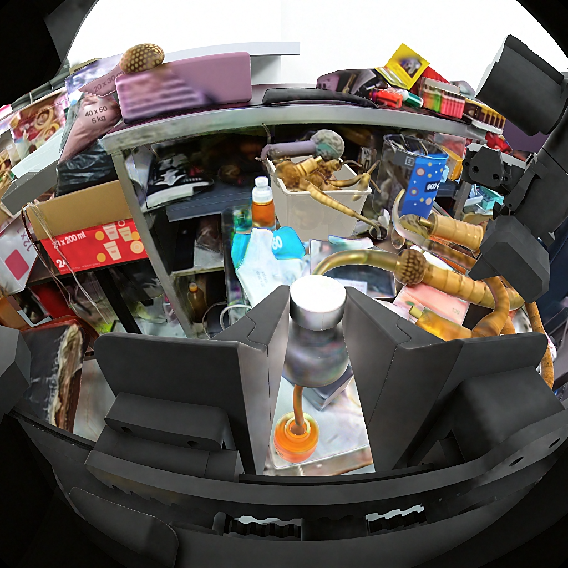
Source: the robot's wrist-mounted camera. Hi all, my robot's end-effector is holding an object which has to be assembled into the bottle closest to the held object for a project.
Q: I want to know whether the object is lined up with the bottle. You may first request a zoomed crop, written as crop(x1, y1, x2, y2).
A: crop(250, 380, 350, 480)
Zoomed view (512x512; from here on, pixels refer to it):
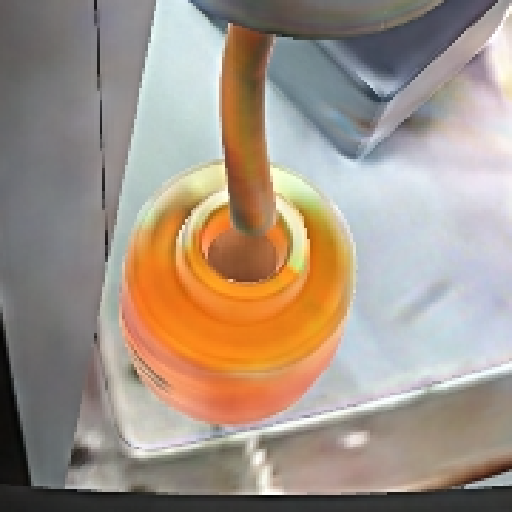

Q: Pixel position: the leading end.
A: [253, 217]

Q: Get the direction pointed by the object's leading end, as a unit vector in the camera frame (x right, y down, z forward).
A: [0.00, 0.78, 0.62]

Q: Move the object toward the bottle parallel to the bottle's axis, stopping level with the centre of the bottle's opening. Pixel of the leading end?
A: [245, 255]

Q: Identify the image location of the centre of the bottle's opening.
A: [246, 240]

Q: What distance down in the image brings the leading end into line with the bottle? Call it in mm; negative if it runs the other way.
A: -3

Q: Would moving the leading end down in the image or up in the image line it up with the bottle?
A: Up

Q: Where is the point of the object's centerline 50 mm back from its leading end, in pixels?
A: [273, 58]

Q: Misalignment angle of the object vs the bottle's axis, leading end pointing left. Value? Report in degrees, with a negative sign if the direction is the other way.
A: 0

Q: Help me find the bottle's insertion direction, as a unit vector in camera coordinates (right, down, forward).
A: [0.00, 0.68, 0.73]

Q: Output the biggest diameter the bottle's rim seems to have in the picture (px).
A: 89 px

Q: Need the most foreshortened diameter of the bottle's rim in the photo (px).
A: 82 px

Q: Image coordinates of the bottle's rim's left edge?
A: [201, 241]

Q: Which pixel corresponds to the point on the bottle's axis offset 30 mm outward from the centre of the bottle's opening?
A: [254, 196]

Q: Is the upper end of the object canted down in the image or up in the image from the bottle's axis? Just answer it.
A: Up

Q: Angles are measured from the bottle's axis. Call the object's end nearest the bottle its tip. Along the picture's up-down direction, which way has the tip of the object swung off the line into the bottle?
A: Downward
